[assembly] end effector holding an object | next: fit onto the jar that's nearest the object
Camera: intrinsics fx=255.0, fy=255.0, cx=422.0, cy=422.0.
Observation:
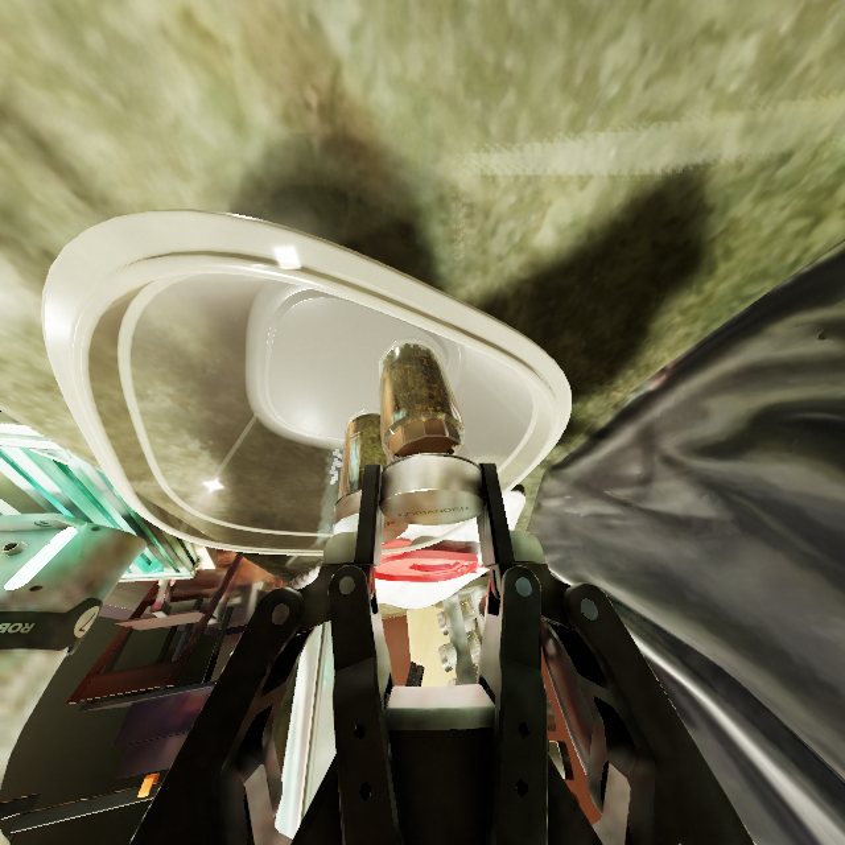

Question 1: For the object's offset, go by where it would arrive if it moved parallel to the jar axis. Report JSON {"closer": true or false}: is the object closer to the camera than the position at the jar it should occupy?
{"closer": false}
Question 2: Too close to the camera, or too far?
Too far.
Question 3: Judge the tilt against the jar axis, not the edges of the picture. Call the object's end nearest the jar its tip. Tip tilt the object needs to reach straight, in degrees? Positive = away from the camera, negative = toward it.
+7°
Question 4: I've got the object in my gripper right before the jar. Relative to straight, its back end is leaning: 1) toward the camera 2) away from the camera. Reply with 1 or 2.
2
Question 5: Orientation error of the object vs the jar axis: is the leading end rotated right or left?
right
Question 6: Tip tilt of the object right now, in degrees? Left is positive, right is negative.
-8°
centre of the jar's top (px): (428, 463)
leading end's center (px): (431, 478)
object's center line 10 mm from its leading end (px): (432, 500)
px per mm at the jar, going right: 2.2
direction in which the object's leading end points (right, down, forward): [-0.02, -0.80, 0.61]
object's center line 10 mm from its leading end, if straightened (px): (435, 498)
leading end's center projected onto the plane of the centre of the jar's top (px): (429, 465)
